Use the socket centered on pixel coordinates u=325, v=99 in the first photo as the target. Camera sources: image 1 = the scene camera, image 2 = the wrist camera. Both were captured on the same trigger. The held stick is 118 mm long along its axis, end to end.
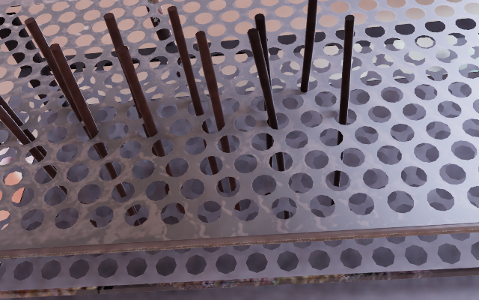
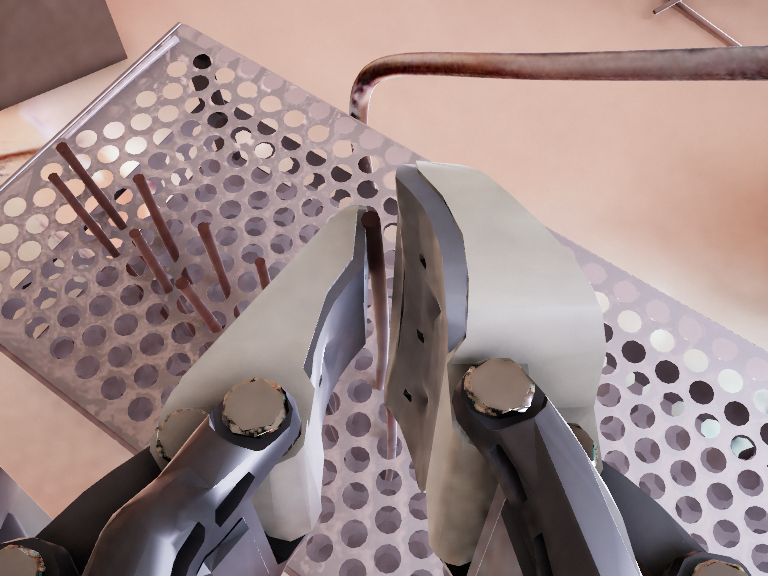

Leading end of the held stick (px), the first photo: (304,89)
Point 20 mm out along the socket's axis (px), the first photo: (327,58)
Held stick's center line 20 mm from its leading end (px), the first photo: (306,50)
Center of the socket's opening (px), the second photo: (390,412)
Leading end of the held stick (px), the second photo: (379,386)
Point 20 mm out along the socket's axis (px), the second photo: (390,394)
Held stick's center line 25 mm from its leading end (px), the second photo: (378,366)
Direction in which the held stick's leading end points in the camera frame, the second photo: [0.01, 0.36, 0.93]
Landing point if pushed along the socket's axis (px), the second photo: (380,387)
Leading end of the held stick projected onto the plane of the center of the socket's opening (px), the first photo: (304,91)
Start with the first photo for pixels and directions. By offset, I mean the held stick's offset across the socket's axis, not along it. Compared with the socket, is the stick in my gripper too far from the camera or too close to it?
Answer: It's too far from the camera.
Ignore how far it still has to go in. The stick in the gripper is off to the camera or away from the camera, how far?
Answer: Away from the camera, 4.0 mm.
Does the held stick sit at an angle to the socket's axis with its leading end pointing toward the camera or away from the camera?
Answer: Away
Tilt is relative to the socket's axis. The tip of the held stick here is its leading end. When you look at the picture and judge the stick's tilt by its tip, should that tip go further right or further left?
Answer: The tip should go further right.
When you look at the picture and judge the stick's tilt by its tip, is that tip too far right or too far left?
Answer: The tip is too far left.
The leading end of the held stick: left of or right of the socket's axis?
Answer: Left
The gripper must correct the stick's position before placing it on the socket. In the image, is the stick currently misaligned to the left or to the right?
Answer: To the left
